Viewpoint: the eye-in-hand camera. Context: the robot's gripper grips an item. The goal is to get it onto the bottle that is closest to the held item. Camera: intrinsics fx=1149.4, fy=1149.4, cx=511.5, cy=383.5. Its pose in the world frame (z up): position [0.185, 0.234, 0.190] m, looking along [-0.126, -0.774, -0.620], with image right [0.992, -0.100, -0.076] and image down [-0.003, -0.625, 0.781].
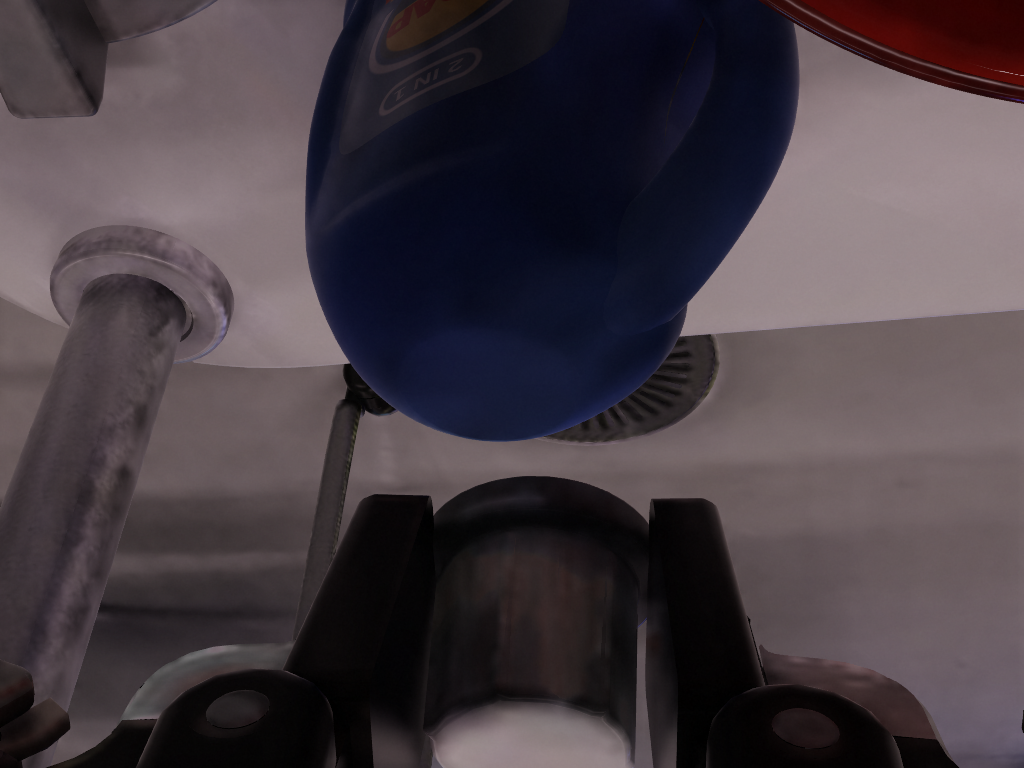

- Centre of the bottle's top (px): (490, 387)
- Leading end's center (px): (540, 554)
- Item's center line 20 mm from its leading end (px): (531, 717)
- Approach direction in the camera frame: [0.08, -0.78, 0.62]
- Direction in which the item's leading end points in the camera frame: [0.06, -0.68, 0.73]
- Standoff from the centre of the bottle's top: 2.47 cm
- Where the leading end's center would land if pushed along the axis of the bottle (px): (552, 378)
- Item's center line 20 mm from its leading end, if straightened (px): (528, 731)
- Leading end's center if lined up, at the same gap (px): (471, 560)
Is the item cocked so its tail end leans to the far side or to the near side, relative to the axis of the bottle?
Near side
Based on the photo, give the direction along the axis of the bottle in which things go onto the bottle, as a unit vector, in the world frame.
[0.00, 0.00, -1.00]
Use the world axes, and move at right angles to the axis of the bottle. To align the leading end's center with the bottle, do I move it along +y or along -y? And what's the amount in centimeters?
-y, 0.16 cm
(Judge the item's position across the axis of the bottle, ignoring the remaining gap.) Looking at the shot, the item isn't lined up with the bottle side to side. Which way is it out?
Right
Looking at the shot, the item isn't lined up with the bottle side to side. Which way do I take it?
Left
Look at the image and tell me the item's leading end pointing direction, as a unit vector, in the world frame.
[-0.03, -0.15, -0.99]
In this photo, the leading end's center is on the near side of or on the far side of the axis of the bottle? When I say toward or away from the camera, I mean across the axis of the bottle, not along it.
Near side
